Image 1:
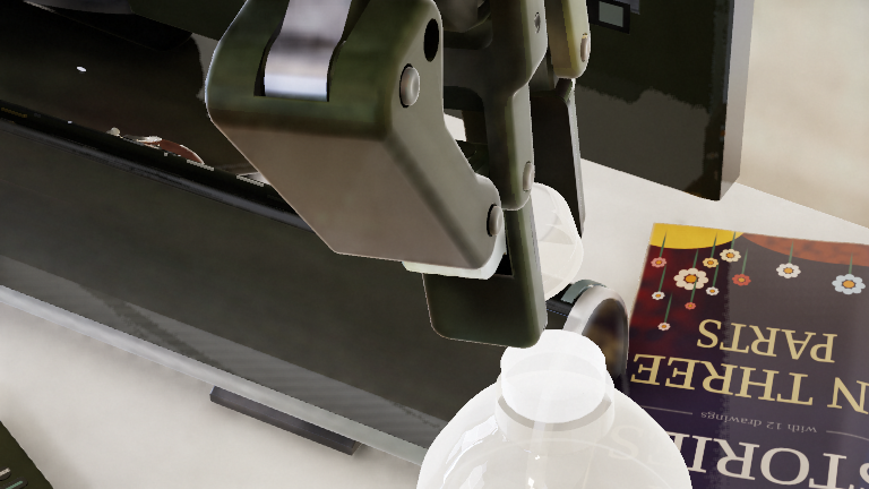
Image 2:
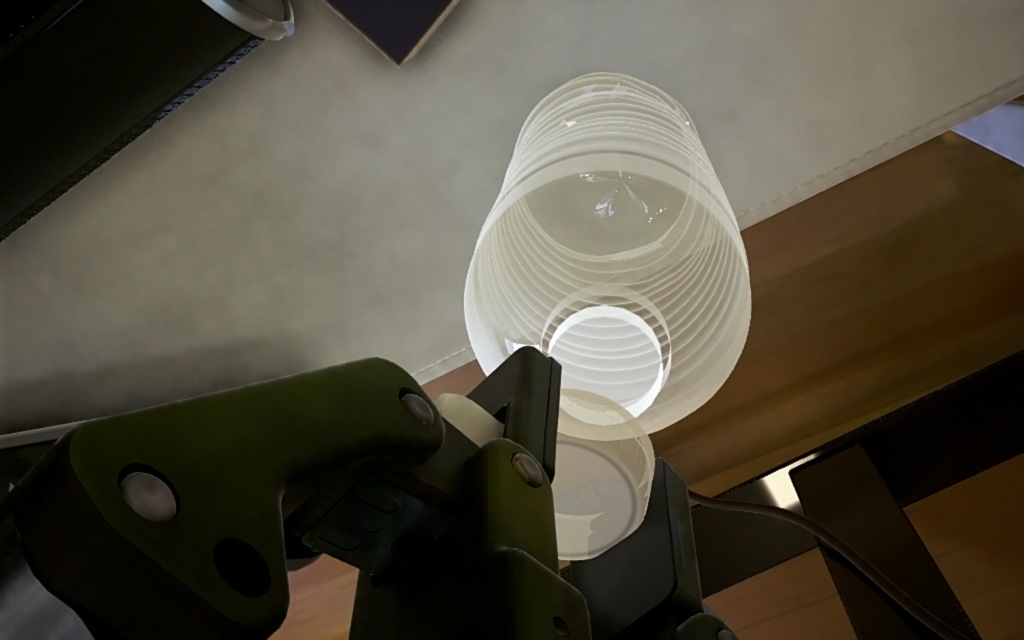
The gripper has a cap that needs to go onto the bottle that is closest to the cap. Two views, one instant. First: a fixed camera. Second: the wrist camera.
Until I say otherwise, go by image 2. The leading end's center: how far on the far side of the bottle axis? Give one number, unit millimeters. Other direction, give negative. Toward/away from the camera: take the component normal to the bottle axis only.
5.8
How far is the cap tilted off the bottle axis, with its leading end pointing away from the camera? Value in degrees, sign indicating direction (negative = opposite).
-12
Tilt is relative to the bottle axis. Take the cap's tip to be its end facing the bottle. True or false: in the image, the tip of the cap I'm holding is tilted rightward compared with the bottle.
True
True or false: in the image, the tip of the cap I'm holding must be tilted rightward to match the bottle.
False
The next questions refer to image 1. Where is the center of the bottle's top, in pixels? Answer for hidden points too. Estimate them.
x=553, y=363
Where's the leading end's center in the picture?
x=515, y=265
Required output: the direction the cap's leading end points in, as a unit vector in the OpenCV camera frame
[0.28, 0.75, 0.60]
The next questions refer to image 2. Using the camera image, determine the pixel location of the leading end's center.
x=571, y=456
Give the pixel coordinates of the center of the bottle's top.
x=604, y=371
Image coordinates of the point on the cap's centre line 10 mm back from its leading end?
x=563, y=494
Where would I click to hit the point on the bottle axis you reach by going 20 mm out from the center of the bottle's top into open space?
x=603, y=414
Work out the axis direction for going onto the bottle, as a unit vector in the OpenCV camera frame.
[0.08, -0.32, 0.94]
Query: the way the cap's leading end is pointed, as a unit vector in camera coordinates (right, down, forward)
[0.17, -0.51, 0.85]
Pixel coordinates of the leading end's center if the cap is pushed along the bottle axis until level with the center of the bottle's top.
x=576, y=399
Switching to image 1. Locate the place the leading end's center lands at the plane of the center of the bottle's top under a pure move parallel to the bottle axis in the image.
x=517, y=358
